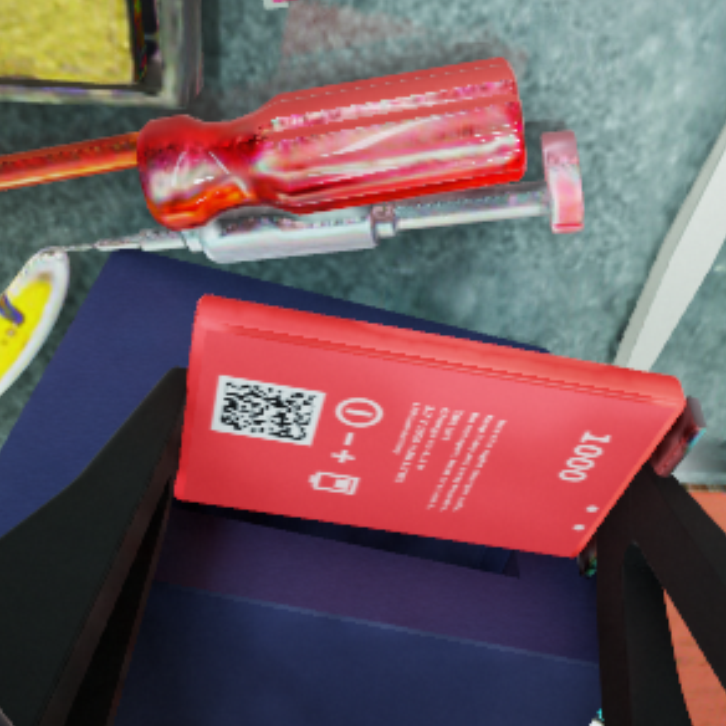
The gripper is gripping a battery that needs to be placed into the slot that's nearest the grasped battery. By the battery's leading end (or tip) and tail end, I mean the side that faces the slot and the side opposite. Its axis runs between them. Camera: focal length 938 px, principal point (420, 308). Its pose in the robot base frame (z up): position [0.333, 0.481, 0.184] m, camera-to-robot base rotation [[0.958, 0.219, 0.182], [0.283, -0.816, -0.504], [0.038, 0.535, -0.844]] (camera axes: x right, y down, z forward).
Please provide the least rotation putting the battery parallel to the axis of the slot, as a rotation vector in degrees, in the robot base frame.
[-13, 0, -2]

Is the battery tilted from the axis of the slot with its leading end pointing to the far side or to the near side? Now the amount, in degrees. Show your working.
If it were straight, the battery would be seen about 47° from end-on
It's seen about 34° from end-on
Its tail end leans 47 - 34 = 13° to the near side, so its leading end points to the far side
Answer: Far side, 13 deg

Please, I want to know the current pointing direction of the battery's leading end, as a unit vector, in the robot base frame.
[0.04, -0.97, -0.22]

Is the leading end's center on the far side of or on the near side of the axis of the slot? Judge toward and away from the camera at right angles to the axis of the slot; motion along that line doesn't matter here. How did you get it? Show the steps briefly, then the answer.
Leading end at (389, 522), slot at (310, 512)
Gap along the axis ≈ 1.1 mm
Pushed straight in, it lands at (387, 527)
Its miss has a component of 11.3 px to the far side
Scale that way ≈ 4.36 px/mm
Offset = 11.3 / 4.36 = 2.6 mm
Answer: Far side

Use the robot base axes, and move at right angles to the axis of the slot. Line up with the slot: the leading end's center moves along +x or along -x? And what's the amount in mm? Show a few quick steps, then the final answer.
Move right ≈ -12.7 mm, along [0.98, 0.00, 0.21]
Move to the far side ≈ -2.6 mm, along [0.21, 0.00, -0.98]
x: -12.7 × 0.98 + -2.6 × 0.21 = -13.0 mm
Answer: -x, 13.0 mm

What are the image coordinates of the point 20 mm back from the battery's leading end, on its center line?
(419, 451)

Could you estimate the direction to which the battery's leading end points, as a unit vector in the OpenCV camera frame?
[-0.24, 0.69, 0.69]
